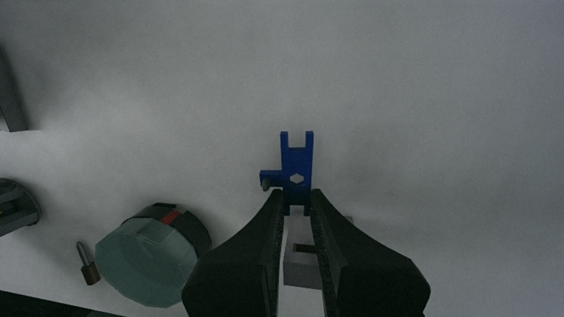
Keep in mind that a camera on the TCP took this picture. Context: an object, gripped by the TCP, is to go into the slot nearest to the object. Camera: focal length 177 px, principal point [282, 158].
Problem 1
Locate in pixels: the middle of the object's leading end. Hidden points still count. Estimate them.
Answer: [296, 213]
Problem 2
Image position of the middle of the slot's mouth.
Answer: [309, 248]
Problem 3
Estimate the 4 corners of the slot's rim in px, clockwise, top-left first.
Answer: [295, 243], [323, 246], [324, 254], [295, 251]
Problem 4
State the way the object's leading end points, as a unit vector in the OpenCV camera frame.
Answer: [0.04, 0.87, 0.50]
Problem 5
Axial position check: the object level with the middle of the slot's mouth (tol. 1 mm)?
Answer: no
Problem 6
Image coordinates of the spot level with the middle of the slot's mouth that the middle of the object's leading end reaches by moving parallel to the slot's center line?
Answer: [296, 235]
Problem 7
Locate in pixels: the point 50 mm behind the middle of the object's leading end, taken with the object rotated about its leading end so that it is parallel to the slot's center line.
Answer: [296, 145]
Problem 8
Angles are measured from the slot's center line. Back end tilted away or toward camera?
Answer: toward
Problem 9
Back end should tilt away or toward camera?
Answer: away
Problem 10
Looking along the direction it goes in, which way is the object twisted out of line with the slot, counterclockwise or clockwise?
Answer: It's twisted 4.7° counterclockwise out of line.
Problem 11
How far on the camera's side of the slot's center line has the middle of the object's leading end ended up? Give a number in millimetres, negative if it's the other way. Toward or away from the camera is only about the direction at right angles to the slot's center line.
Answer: -11
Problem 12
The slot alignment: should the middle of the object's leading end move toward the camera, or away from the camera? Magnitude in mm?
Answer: toward, 11 mm
